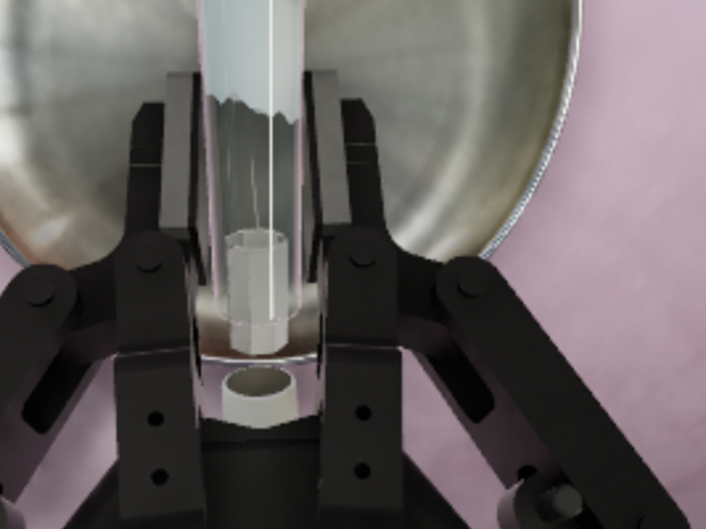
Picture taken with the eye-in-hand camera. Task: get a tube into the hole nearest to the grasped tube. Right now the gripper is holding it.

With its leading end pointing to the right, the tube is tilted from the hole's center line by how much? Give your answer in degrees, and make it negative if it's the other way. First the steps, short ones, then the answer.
Leading end at (258, 340)
50 mm back along its center line: (253, 129)
If it were straight, that would be at (246, 125)
The difference has a component of 6.6 px to the right
At about 4.76 px/mm, that's 6.6 / 4.76 = 1.4 mm
Its back end leans asin(1.4 / 50) = 2° that way, so its leading end points to the left
=> -2

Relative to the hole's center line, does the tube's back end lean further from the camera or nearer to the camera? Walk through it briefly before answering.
If it were straight, the tube would be seen about 66° from end-on
It's seen about 61° from end-on
Its back end leans 66 - 61 = 5° nearer to the camera, so its leading end points further from the camera
=> nearer

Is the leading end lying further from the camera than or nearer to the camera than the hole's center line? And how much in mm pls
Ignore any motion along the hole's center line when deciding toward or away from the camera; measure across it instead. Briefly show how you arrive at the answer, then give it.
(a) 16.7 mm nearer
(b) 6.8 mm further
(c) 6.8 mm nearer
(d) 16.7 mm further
Leading end at (258, 340), hole at (258, 381)
Gap along the axis ≈ 7.7 mm
Pushed straight in, it lands at (259, 368)
Its miss has a component of 12.3 px further from the camera
Scale that way ≈ 1.82 px/mm
Offset = 12.3 / 1.82 = 6.8 mm
=> b
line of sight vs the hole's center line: 63 degrees
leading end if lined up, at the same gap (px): (257, 352)
